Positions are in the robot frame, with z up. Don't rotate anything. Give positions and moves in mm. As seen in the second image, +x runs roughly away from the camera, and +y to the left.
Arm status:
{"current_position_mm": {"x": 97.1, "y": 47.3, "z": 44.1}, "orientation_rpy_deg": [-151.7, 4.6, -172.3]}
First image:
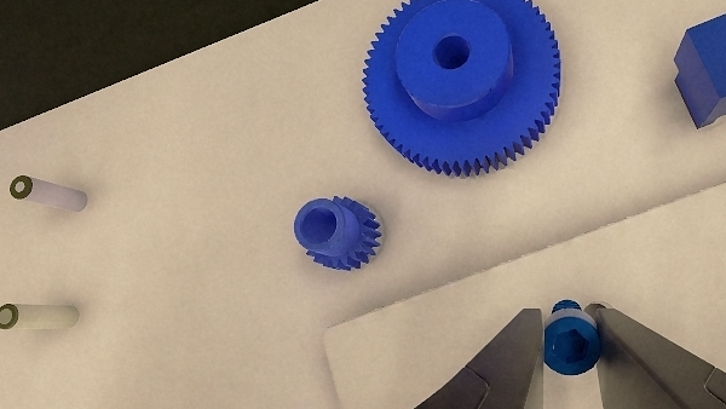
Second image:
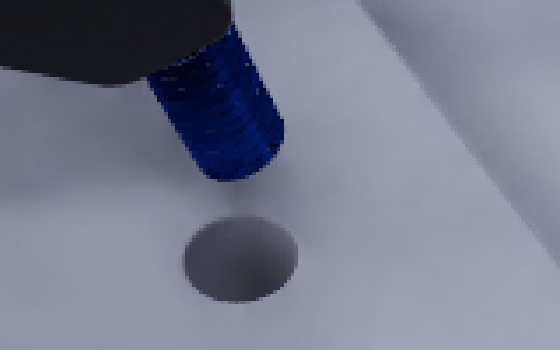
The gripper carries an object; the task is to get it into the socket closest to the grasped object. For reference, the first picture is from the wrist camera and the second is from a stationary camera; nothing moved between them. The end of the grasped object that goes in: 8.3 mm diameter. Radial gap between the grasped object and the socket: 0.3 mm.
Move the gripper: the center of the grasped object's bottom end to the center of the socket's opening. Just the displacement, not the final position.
{"x": -8.6, "y": -0.2, "z": -4.5}
